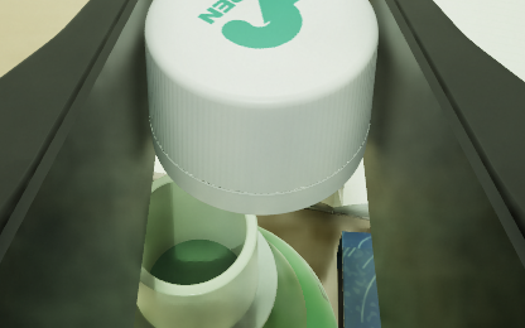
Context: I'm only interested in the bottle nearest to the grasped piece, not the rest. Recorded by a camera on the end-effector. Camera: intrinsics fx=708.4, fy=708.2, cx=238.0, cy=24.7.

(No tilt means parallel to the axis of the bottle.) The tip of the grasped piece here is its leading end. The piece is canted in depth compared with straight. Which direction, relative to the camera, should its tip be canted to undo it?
Away from the camera
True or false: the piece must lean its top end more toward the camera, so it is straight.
True
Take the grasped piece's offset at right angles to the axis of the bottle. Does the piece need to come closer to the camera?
No.
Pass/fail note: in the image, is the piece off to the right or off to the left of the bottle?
Off to the right
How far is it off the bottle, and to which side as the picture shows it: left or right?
13 mm to the right
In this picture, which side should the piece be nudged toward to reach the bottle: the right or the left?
It should be nudged toward the left.
